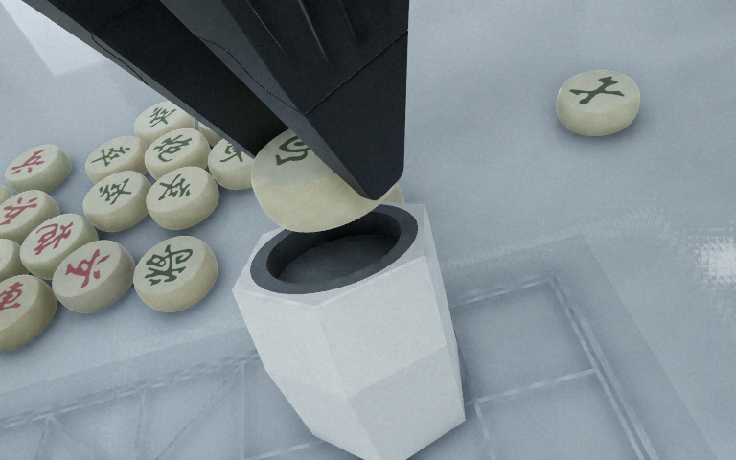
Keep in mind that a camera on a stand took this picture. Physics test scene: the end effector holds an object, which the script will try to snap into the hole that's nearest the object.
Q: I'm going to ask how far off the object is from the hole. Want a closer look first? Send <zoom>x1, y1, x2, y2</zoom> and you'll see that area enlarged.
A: <zoom>200, 80, 510, 390</zoom>
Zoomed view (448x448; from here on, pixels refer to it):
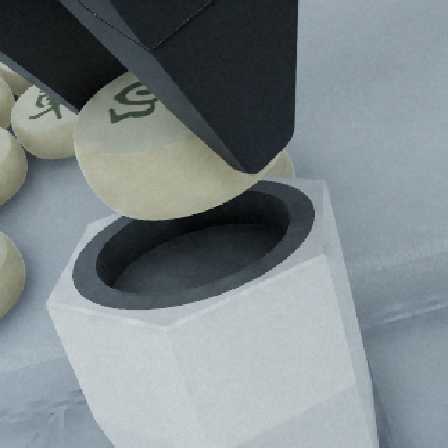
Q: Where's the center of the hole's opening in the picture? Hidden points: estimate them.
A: x=192, y=237
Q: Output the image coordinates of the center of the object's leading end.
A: x=192, y=159
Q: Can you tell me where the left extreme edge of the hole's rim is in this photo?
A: x=95, y=267
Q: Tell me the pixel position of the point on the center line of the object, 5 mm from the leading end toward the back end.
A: x=183, y=136
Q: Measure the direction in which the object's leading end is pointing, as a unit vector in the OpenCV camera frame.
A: [0.29, 0.76, 0.58]
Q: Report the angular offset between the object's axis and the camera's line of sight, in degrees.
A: 60
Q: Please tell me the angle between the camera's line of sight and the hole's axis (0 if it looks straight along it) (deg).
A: 64
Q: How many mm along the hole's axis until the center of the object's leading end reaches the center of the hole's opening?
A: 16 mm
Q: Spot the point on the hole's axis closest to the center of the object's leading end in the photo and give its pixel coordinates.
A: x=167, y=159
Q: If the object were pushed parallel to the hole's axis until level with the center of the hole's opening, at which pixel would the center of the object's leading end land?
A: x=216, y=238
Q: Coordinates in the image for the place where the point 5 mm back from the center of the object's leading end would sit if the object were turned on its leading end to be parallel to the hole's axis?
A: x=185, y=133
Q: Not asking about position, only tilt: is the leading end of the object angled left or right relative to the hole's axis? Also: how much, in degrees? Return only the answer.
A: 5 degrees right
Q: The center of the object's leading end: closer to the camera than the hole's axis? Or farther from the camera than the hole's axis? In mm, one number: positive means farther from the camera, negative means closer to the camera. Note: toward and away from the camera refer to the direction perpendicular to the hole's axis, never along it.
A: -3
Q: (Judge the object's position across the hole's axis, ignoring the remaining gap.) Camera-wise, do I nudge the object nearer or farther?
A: farther
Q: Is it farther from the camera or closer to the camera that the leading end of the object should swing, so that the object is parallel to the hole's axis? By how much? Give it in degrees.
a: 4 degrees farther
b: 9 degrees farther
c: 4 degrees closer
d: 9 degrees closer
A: d
